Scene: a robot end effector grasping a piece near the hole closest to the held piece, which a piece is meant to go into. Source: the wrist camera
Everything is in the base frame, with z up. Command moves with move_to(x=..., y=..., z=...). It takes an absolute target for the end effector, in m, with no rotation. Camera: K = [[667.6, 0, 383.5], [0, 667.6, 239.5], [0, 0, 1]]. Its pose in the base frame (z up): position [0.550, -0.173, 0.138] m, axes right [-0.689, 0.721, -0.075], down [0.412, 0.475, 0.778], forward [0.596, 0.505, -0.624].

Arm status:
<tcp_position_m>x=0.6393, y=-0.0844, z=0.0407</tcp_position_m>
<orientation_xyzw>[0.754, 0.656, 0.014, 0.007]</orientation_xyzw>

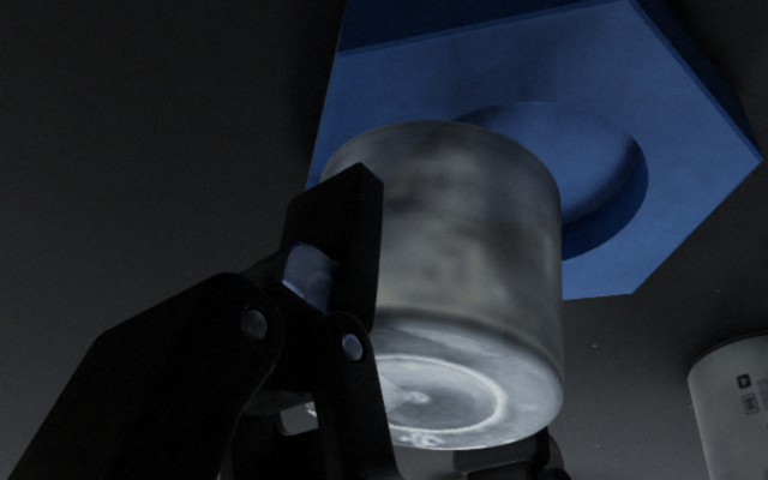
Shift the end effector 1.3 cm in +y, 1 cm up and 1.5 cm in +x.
move_to(x=0.6543, y=-0.0714, z=0.0507)
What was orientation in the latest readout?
[0.754, 0.656, 0.014, 0.007]
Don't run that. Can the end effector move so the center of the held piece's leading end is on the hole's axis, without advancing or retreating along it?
move_to(x=0.6254, y=-0.0693, z=0.0407)
